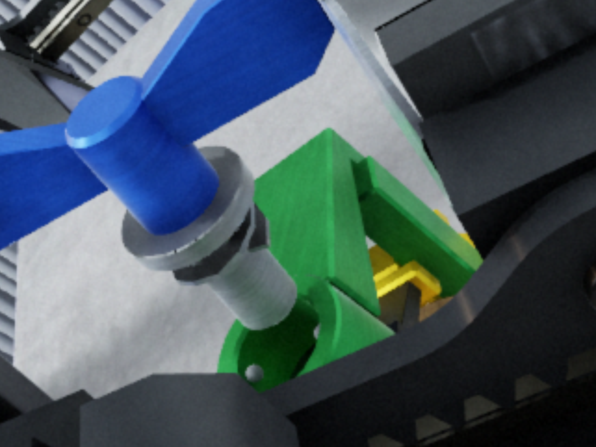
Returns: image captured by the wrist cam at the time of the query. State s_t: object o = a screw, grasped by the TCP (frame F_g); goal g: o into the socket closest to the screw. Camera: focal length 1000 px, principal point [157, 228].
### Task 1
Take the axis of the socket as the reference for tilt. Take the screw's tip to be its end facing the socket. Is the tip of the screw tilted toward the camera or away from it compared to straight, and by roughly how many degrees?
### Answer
Away from the camera, 5°
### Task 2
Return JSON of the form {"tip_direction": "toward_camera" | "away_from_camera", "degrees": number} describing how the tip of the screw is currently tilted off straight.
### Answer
{"tip_direction": "away_from_camera", "degrees": 5}
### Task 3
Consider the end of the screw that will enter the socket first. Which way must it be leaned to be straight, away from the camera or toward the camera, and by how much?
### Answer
Toward the camera, 5°
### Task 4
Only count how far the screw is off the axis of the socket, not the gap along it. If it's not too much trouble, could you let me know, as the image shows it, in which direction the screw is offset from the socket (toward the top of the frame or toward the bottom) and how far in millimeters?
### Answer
Toward the top of the frame, 5 mm
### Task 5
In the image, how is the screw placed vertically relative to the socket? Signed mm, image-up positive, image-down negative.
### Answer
+5 mm
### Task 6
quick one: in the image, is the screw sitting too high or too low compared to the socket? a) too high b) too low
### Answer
a
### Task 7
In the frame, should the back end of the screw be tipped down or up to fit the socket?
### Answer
down
